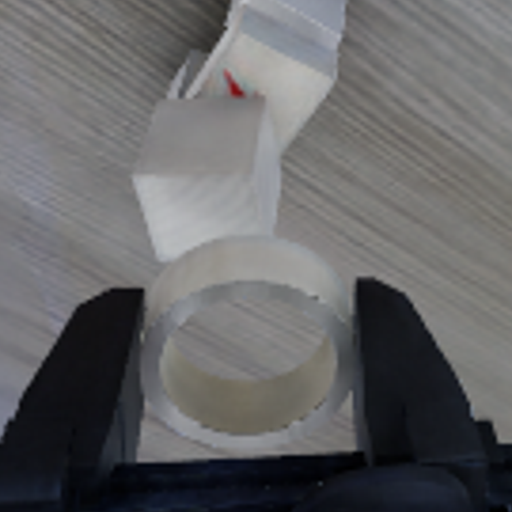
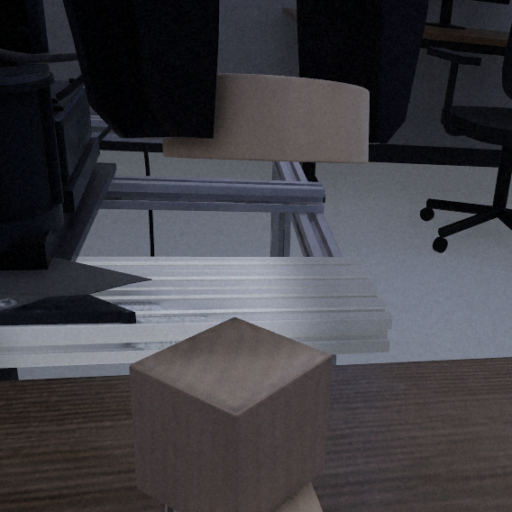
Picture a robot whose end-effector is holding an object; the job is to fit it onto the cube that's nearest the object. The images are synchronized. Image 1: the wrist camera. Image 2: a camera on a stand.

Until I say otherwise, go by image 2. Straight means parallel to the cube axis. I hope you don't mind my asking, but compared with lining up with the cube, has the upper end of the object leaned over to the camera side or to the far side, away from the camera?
Far side
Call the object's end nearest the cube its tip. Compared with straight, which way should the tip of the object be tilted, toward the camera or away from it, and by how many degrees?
Away from the camera, 13°
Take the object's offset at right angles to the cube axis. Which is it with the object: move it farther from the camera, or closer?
Move it closer to the camera, 18 mm.
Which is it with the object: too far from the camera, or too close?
Too far from the camera, 18 mm.
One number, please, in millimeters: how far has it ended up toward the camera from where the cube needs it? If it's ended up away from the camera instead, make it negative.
-18 mm
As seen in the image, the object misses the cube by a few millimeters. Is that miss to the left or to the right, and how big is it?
To the right, 6 mm
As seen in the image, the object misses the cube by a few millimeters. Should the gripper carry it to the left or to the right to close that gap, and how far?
To the left, 6 mm
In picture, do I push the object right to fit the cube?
No
